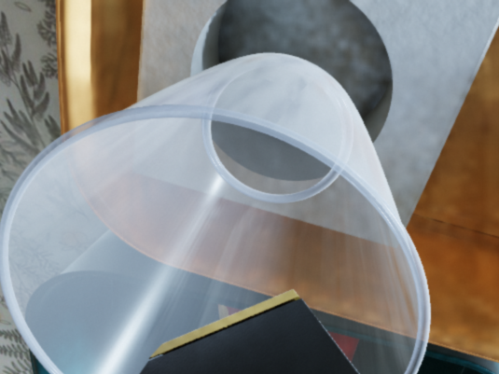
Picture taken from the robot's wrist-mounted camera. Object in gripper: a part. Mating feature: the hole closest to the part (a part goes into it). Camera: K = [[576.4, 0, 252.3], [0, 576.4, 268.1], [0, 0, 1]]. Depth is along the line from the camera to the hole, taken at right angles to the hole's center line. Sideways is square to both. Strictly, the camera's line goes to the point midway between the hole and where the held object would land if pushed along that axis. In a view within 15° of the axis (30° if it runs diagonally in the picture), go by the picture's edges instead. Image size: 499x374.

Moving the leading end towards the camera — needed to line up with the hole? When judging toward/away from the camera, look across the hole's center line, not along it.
Yes

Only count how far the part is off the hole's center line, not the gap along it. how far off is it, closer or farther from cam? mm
farther, 9 mm

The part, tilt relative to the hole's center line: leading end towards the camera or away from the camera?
Away

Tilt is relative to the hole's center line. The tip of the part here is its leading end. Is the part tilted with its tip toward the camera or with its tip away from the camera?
It's tilted 4° with its tip away from the camera.
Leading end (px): [276, 132]
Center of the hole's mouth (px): [288, 91]
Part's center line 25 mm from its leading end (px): [264, 165]
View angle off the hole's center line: 23°
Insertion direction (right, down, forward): [0.21, -0.61, 0.76]
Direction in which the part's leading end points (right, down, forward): [0.18, -0.56, 0.81]
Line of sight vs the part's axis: 23°
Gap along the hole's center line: 13 mm
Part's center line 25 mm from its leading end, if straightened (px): [260, 170]
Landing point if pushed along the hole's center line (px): [283, 116]
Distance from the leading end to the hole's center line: 9 mm
